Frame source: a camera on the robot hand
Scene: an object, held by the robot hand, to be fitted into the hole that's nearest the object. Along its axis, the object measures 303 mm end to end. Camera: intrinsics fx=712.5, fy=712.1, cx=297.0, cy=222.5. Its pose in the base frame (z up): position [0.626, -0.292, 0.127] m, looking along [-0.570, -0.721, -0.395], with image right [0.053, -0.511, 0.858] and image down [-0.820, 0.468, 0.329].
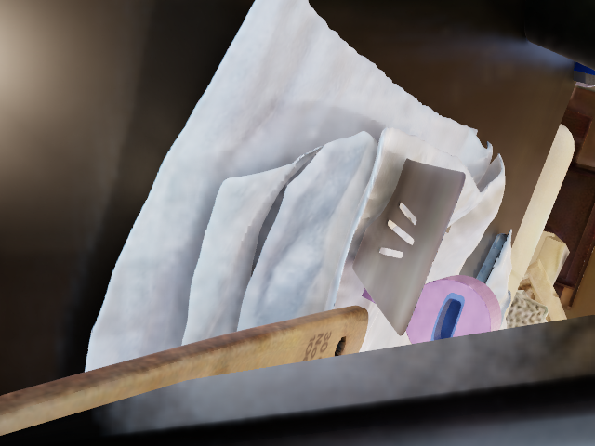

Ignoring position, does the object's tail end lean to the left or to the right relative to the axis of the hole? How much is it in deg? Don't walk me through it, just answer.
Left, 2°

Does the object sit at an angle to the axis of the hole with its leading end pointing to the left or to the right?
Right

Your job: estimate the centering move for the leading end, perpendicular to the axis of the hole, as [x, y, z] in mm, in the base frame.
[-4.4, 2.5, 9.2]

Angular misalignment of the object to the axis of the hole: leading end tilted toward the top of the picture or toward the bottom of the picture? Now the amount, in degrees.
Down, 1°

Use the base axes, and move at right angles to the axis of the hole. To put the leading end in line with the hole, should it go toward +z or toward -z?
+z

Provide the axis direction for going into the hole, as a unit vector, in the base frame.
[-0.50, -0.87, 0.00]

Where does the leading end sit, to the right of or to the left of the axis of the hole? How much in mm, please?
Left, 7.0 mm

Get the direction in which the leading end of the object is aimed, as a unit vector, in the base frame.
[-0.50, -0.87, 0.03]

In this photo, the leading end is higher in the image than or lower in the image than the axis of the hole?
Higher

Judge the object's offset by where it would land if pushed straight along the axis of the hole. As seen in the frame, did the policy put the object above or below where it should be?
Above

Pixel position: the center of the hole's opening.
(446, 322)

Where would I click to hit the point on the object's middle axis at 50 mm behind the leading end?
(286, 359)

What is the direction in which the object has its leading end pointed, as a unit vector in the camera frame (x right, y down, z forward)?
[0.44, 0.01, 0.90]

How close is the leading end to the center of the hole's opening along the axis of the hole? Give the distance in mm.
Unclear from nearly end-on: roughly 85 to 119 mm. A look from the side would settle it.

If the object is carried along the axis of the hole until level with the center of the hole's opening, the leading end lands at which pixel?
(431, 304)
